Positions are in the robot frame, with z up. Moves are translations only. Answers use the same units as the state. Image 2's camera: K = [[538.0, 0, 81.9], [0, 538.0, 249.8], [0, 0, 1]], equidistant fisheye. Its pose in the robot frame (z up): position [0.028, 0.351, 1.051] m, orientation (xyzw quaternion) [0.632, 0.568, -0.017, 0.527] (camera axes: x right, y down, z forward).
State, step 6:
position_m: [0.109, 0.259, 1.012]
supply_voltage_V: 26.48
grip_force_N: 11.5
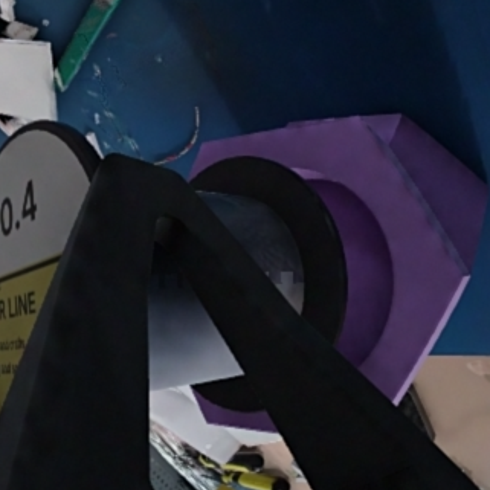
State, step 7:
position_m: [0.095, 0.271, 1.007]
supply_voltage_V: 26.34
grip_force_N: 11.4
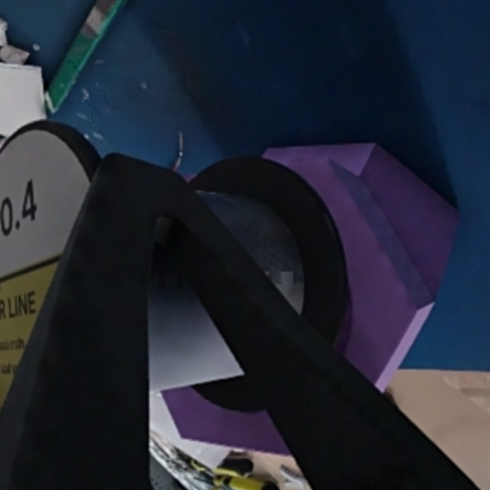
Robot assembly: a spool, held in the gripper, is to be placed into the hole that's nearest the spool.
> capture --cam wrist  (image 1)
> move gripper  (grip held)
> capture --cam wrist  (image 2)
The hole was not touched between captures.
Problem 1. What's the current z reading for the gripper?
1.007
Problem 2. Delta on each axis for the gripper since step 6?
[-0.014, 0.012, -0.005]
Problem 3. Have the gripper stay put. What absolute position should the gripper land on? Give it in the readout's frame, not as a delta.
[0.095, 0.271, 1.007]
